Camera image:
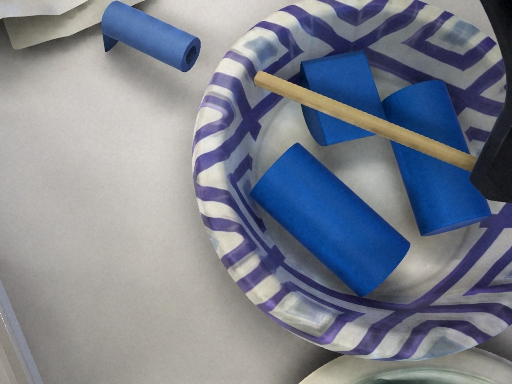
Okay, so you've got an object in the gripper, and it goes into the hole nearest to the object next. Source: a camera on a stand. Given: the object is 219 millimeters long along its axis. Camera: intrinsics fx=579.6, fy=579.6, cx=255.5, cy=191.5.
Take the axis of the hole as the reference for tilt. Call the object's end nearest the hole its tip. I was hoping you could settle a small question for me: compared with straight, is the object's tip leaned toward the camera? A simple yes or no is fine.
No

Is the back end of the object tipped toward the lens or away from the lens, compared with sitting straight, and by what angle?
Toward the lens, 6°

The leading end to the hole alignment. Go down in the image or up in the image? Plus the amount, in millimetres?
down, 3.1 mm

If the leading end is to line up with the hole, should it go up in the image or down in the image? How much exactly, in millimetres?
down, 3.1 mm

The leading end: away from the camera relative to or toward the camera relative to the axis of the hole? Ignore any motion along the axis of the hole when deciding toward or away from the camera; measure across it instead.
toward

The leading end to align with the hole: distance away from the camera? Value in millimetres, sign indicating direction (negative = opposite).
6.8

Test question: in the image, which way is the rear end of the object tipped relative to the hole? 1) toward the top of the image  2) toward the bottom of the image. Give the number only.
1

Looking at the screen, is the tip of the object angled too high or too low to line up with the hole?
Too low
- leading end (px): [257, 77]
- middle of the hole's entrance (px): [191, 55]
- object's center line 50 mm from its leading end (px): [378, 126]
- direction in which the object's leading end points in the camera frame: [-0.86, -0.41, 0.31]
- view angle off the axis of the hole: 67 deg
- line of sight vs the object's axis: 68 deg
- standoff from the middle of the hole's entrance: 31.1 mm
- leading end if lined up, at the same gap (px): [258, 86]
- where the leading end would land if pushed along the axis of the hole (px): [188, 45]
